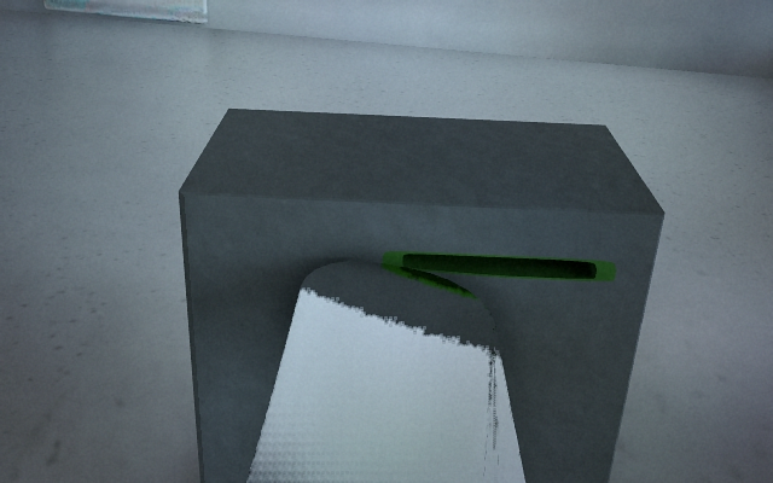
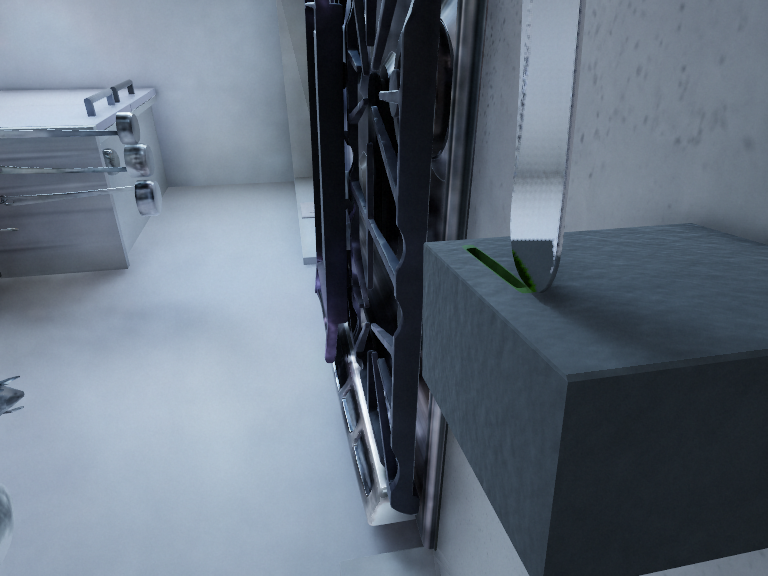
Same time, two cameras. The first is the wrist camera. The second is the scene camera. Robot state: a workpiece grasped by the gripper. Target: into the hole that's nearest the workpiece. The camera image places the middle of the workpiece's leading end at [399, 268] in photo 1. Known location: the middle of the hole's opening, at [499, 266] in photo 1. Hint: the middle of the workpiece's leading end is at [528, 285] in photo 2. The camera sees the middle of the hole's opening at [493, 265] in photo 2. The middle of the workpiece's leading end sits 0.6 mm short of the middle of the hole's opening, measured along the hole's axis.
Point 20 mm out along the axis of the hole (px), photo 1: [515, 337]
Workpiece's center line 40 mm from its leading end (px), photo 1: [395, 431]
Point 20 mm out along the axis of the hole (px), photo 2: [498, 177]
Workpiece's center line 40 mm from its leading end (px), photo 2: [543, 70]
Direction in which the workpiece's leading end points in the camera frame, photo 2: [0.04, 0.93, 0.36]
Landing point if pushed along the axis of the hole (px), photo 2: [527, 287]
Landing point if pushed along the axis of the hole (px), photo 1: [399, 266]

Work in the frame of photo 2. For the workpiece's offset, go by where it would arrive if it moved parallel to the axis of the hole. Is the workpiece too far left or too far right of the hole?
right

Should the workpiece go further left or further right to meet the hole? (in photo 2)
left

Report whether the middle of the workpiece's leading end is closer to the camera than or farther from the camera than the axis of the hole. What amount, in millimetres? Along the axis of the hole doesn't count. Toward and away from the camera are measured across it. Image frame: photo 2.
Closer, 13.5 mm

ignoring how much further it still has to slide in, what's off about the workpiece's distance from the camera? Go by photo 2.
it's too close

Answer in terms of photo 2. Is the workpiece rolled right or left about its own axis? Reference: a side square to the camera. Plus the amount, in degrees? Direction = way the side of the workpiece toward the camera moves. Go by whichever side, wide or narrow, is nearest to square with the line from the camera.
Right, 19 degrees

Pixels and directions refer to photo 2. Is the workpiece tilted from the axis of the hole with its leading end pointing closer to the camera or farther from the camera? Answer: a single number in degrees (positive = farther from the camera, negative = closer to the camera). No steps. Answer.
+1

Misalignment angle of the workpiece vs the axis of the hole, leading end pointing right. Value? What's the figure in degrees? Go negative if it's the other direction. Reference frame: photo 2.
+1

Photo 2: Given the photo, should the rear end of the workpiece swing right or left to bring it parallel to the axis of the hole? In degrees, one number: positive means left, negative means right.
-1
